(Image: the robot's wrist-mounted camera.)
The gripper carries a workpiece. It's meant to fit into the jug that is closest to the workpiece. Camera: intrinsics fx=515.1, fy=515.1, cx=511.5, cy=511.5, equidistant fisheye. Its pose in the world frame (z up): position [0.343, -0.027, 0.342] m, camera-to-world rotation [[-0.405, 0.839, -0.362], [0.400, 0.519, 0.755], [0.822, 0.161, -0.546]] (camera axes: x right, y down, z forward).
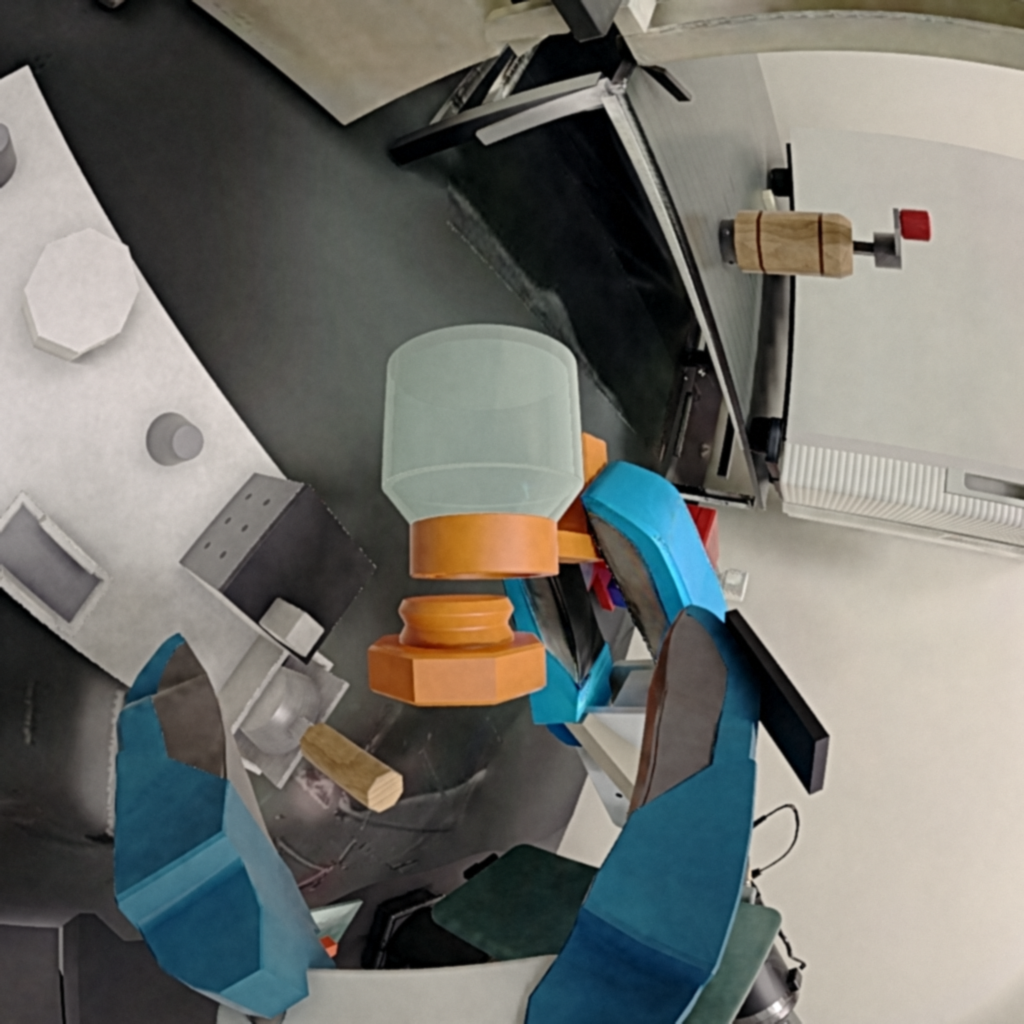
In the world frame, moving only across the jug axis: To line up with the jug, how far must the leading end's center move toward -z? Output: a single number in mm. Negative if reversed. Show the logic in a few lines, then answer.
Move to the right ≈ 7.8 mm, along [-0.44, 0.46, 0.77]
Move further from the camera ≈ 4.1 mm, along [-0.18, 0.80, -0.58]
z: 7.8 × 0.77 + 4.1 × -0.58 = 3.6 mm
Answer: -3.6
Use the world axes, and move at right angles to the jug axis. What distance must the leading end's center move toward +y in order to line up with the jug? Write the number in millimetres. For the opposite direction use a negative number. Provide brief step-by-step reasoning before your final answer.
Move to the right ≈ 7.8 mm, along [-0.44, 0.46, 0.77]
Move further from the camera ≈ 4.1 mm, along [-0.18, 0.80, -0.58]
y: 7.8 × 0.46 + 4.1 × 0.8 = 6.9 mm
Answer: 6.9
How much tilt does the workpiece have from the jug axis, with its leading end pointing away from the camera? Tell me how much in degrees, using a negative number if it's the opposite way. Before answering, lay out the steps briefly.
Leading end at (455, 598)
20 mm back along its center line: (458, 673)
If it were straight, that would be at (457, 674)
The difference has a component of 0.8 px further from the camera
At about 0.55 px/mm, that's 0.8 / 0.55 = 1.5 mm
Its back end leans asin(1.5 / 20) = 4° that way, so its leading end points nearer to the camera
Answer: -4
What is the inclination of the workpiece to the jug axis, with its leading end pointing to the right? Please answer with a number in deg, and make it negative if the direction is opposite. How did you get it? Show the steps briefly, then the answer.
Leading end at (455, 598)
20 mm back along its center line: (458, 673)
If it were straight, that would be at (457, 674)
The difference has a component of 0.5 px to the right
At about 3.8 px/mm, that's 0.5 / 3.8 = 0.1 mm
Its back end leans asin(0.1 / 20) = 0° that way
Answer: 0
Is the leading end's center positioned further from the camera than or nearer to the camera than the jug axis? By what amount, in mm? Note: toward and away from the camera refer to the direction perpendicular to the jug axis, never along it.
Unclear from this view: probably between 15.0 mm nearer and 7.0 mm further. A closer look or another angle would help.
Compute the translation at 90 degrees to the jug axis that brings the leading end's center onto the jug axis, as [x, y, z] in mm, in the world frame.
[-4.2, 6.8, 3.7]
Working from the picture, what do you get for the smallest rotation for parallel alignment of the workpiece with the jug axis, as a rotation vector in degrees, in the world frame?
[2, -2, -3]
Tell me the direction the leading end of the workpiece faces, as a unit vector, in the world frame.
[-0.86, -0.45, -0.23]
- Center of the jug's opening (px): (484, 576)
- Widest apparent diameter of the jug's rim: 117 px
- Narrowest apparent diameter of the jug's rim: 5 px
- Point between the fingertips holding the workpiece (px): (456, 668)
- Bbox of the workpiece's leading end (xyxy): [400, 594, 510, 602]
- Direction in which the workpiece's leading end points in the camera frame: [-0.03, -0.99, 0.10]
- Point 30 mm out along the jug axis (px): (486, 685)
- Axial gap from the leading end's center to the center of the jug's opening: 6.0 mm
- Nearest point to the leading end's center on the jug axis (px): (484, 598)
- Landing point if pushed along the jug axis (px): (455, 575)
